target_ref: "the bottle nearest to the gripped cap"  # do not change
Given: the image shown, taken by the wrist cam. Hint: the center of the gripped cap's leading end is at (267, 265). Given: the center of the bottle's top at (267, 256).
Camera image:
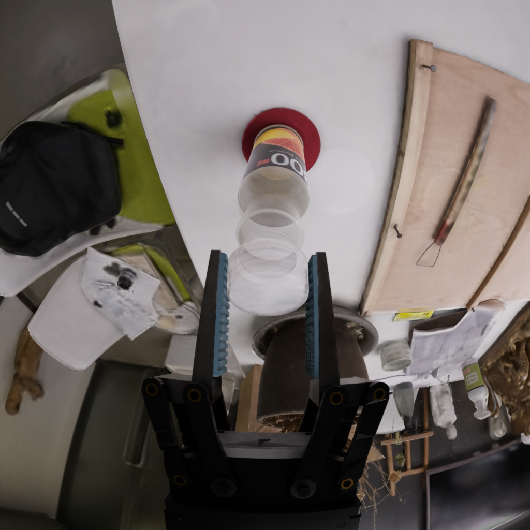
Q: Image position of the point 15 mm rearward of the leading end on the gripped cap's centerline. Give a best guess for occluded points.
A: (267, 288)
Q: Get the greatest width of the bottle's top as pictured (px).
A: 59
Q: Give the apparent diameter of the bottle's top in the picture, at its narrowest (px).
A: 43
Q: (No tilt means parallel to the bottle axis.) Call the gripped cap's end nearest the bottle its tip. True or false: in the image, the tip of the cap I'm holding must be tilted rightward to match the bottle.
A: True
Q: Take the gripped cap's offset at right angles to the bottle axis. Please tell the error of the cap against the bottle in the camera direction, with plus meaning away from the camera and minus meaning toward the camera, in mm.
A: -2 mm
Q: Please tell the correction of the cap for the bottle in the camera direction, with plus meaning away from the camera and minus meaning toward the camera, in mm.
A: +2 mm
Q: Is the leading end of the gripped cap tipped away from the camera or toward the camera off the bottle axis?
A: Toward
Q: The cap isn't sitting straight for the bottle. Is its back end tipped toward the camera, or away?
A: Away
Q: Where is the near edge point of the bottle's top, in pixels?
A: (270, 232)
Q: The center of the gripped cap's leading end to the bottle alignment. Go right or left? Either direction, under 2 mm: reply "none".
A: none
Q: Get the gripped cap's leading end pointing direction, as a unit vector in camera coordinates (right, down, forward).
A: [0.01, -0.76, 0.64]
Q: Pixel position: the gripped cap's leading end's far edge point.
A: (265, 288)
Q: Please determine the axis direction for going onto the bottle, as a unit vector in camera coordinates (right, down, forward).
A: [0.08, -0.71, 0.70]
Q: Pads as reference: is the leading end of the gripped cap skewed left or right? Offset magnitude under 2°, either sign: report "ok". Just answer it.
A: ok
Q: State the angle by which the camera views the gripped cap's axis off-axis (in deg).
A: 50
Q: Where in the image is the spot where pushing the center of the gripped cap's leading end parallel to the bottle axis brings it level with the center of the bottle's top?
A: (268, 254)
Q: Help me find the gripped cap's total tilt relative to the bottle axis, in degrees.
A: 6
